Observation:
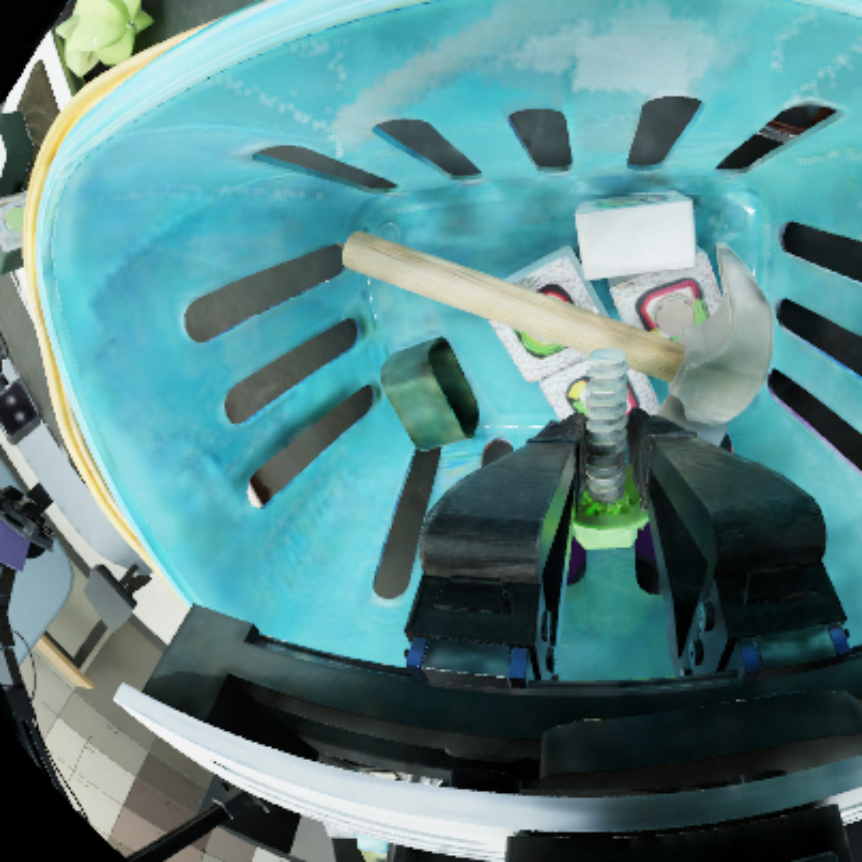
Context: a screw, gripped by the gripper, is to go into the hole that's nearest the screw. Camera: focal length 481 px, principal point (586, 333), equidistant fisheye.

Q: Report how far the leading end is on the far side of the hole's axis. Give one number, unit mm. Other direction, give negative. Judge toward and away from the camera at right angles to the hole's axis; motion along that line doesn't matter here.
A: -18.0

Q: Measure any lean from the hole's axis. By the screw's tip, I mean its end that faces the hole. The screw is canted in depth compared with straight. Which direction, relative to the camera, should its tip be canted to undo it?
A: Away from the camera

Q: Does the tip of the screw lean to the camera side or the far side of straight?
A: It leans to the camera side, by 2.3°.

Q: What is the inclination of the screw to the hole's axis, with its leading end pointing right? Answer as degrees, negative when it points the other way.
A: -0.4
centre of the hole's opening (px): (620, 585)
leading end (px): (605, 524)
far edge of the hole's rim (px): (620, 555)
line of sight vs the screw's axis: 48.4 degrees
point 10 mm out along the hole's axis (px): (621, 570)
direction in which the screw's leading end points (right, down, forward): [0.01, 0.95, 0.32]
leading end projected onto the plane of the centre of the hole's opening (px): (604, 619)
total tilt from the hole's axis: 2.3 degrees
